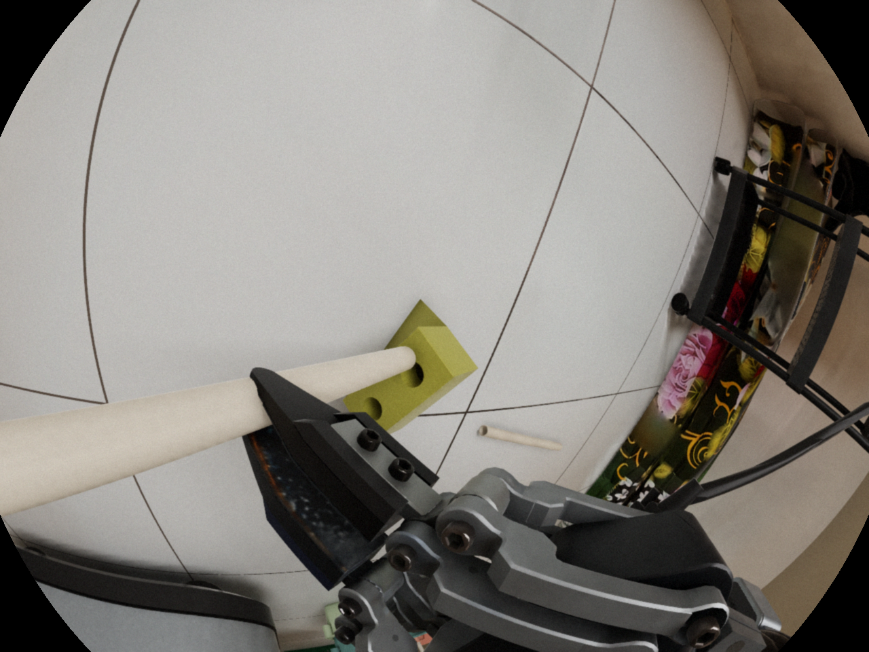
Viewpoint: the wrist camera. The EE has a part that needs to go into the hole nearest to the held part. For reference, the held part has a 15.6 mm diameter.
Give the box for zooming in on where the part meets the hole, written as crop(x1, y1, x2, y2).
crop(320, 290, 440, 410)
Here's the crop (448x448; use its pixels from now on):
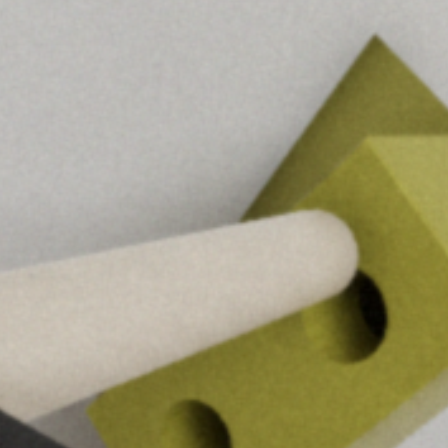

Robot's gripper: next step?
Tilt the part's back end 4° toward the top of the picture and 12° to the far side, pivoting on its leading end. Shift the part 11.3 mm toward the bottom of the picture. Then push it straight in.

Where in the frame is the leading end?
(315,254)

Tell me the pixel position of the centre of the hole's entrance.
(343,314)

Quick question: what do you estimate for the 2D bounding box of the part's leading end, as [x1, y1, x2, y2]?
[273, 209, 357, 299]

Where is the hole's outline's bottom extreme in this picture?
(353,363)

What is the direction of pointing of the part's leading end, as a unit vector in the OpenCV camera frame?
[0.26, -0.02, 0.96]

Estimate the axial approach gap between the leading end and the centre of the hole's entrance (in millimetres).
4.5 mm

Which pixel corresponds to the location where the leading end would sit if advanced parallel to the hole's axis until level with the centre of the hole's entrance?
(328,252)
